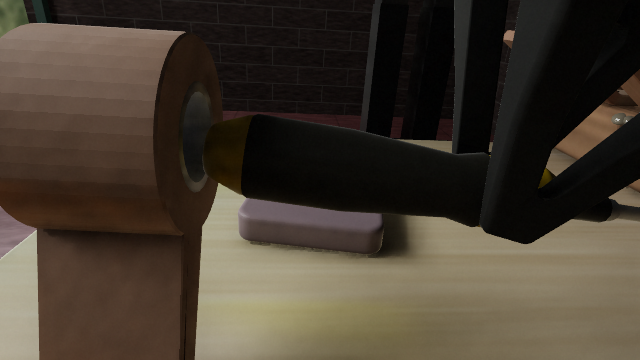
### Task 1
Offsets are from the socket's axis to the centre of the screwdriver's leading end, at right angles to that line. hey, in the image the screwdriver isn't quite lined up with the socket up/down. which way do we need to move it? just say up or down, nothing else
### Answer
up
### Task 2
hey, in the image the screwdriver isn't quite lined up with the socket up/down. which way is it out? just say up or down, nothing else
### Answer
down
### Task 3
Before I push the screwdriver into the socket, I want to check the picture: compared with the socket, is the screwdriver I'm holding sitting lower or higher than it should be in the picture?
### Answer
lower
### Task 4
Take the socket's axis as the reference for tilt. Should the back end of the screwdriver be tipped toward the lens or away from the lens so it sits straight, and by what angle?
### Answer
Toward the lens, 3°
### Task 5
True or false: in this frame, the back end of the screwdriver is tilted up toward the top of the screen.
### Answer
False
